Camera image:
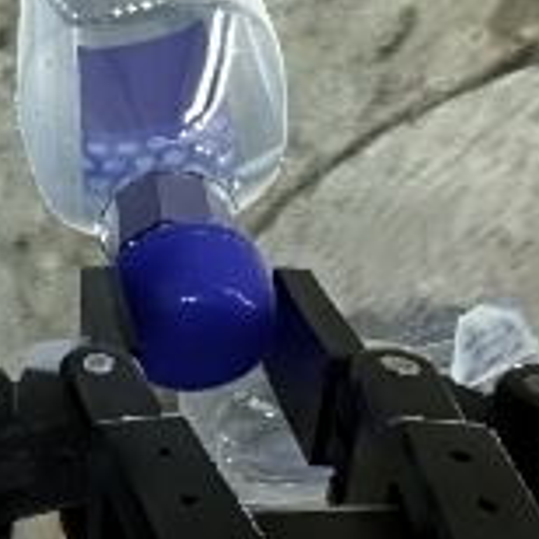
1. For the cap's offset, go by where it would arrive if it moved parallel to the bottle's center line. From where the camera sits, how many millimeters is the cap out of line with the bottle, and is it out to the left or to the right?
1.9 mm, to the right
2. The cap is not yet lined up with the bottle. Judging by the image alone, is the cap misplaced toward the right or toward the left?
Toward the right
